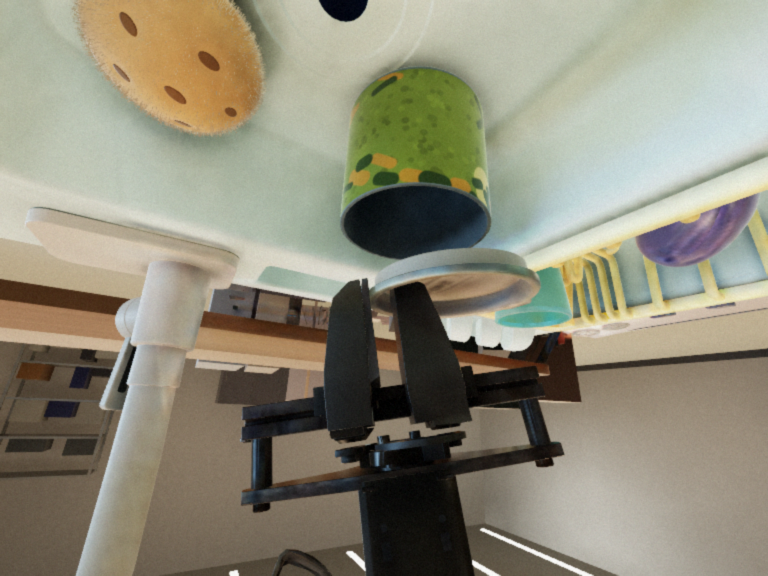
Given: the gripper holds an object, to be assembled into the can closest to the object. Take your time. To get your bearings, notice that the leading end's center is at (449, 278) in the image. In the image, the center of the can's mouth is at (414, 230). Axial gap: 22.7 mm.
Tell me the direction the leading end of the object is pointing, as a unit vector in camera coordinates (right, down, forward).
[-0.05, -0.95, 0.30]

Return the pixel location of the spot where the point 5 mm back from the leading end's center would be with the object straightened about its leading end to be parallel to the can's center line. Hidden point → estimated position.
(449, 290)

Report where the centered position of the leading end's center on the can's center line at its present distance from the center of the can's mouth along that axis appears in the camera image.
(413, 279)

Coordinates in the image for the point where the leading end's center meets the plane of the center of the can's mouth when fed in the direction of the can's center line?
(447, 227)

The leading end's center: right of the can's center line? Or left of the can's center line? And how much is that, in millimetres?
Right, 14.0 mm

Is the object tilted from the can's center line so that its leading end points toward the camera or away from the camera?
Toward

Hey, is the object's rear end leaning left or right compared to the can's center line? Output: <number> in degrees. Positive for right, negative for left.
5

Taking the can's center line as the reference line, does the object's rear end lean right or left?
Right
